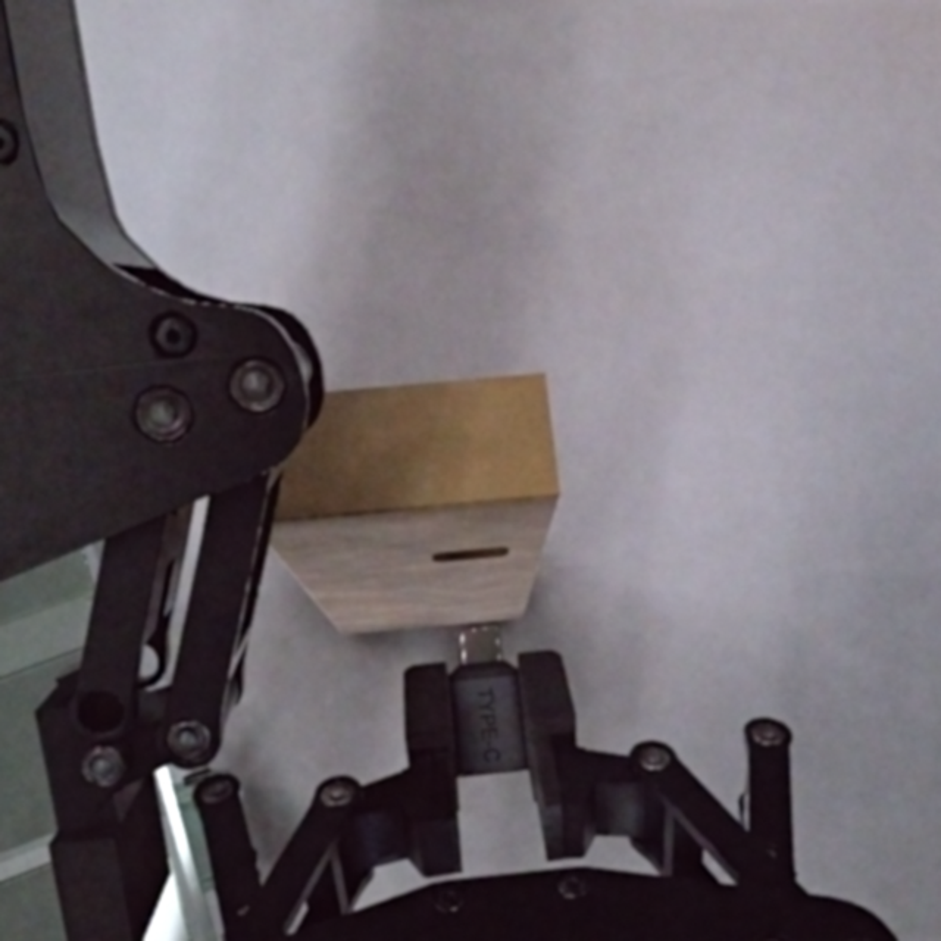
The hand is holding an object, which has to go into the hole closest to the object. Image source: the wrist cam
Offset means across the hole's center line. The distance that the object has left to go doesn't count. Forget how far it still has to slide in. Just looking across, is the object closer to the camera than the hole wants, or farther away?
farther away
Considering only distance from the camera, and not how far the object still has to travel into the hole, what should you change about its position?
Move it closer to the camera
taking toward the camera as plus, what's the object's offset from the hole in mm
-2.2 mm
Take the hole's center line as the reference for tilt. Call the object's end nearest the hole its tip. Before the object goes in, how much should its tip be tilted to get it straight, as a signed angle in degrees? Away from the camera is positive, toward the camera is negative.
-2.6°
